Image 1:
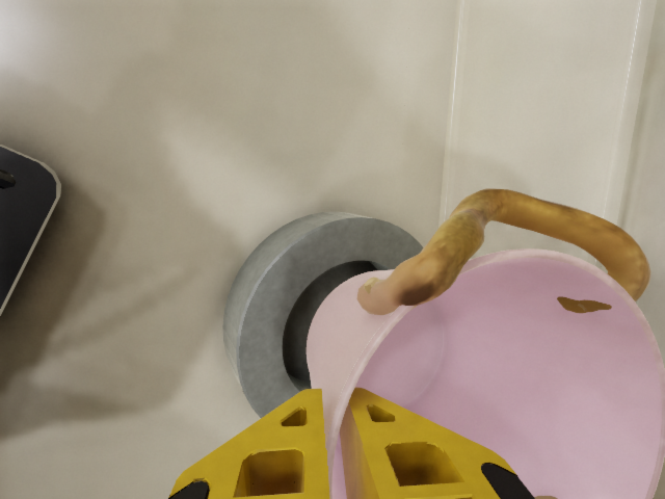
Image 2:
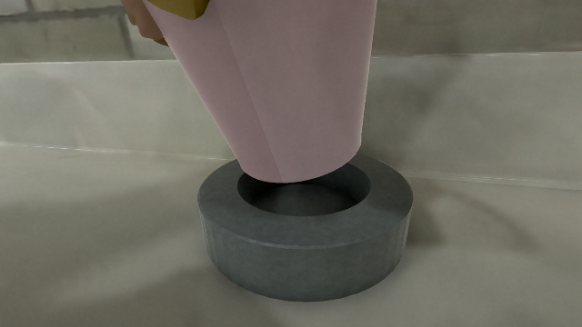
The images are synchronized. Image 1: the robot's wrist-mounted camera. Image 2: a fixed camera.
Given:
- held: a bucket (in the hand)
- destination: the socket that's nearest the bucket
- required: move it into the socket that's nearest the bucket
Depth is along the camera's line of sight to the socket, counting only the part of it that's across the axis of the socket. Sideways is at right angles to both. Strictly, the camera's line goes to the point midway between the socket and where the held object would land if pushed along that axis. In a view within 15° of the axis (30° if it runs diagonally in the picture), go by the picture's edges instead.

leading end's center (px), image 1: (378, 343)
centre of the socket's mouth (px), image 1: (353, 333)
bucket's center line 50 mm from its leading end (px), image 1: (433, 386)
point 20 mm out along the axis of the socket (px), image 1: (374, 349)
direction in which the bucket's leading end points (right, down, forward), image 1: [-0.27, -0.06, 0.96]
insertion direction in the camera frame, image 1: [-0.46, -0.19, 0.87]
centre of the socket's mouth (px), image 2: (303, 179)
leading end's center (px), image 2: (298, 146)
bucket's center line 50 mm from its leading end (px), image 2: (279, 56)
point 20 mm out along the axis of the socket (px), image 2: (302, 147)
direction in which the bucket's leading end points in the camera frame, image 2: [0.20, 0.83, 0.52]
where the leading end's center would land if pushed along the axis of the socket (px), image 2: (299, 177)
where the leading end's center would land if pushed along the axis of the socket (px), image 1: (356, 328)

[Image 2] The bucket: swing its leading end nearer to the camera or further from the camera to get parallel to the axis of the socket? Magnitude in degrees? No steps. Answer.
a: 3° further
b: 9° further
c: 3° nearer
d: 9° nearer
d

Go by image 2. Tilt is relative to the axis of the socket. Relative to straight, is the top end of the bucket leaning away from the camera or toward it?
It leans 9 degrees toward the camera.

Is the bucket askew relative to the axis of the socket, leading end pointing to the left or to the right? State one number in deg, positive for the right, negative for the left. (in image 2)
10

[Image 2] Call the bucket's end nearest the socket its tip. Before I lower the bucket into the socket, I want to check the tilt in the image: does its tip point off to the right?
Yes

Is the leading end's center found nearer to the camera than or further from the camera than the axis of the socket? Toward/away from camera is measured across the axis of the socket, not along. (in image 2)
further

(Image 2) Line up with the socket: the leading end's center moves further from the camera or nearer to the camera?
nearer

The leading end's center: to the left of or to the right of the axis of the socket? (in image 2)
left

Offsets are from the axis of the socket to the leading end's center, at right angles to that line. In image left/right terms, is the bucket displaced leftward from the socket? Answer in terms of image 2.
Yes
